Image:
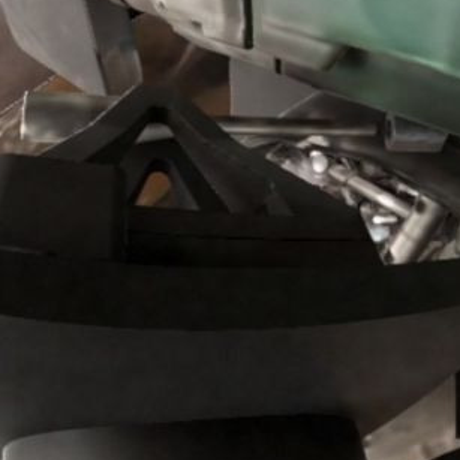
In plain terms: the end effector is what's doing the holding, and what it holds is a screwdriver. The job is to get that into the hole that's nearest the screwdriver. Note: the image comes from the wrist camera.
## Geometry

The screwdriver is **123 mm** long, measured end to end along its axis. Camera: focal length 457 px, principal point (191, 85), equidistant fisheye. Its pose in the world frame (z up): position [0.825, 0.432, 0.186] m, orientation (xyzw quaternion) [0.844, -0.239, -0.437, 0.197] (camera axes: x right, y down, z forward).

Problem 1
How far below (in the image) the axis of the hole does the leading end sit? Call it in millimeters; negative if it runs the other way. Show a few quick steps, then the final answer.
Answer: Leading end at (378, 128), hole at (389, 130)
Gap along the axis ≈ 4.0 mm
Pushed straight in, it lands at (388, 128)
Its miss has a component of 1.2 px up in the image
Scale that way ≈ 2.69 px/mm
Offset = 1.2 / 2.69 = 0.4 mm
Answer: -0.4
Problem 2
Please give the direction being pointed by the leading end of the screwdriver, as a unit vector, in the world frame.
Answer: [0.25, -0.64, -0.73]
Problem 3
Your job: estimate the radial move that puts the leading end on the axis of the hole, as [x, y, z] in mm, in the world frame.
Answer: [0.2, -0.2, 0.5]
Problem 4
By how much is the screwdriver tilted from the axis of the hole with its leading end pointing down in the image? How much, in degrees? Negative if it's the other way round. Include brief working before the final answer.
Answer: Leading end at (378, 128)
50 mm back along its center line: (257, 125)
If it were straight, that would be at (246, 122)
The difference has a component of 2.0 px down in the image
At about 2.87 px/mm, that's 2.0 / 2.87 = 0.7 mm
Its rear end leans asin(0.7 / 50) = 1° that way, so its leading end points up in the image
Answer: -1
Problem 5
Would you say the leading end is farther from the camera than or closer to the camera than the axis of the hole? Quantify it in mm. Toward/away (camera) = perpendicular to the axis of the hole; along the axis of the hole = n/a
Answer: Hard to tell from this view: probably between 6.0 mm closer and 5.0 mm farther. I'd look again from closer, or from another side.
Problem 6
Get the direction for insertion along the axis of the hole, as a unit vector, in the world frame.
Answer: [0.64, -0.58, -0.50]
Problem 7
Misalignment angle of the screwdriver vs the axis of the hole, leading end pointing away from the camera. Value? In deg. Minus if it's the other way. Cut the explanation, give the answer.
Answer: 26
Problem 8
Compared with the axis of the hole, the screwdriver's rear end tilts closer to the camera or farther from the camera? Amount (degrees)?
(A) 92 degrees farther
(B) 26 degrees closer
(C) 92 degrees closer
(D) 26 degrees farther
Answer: B
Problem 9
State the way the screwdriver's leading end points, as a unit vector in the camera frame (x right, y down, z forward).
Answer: [0.96, 0.06, 0.26]
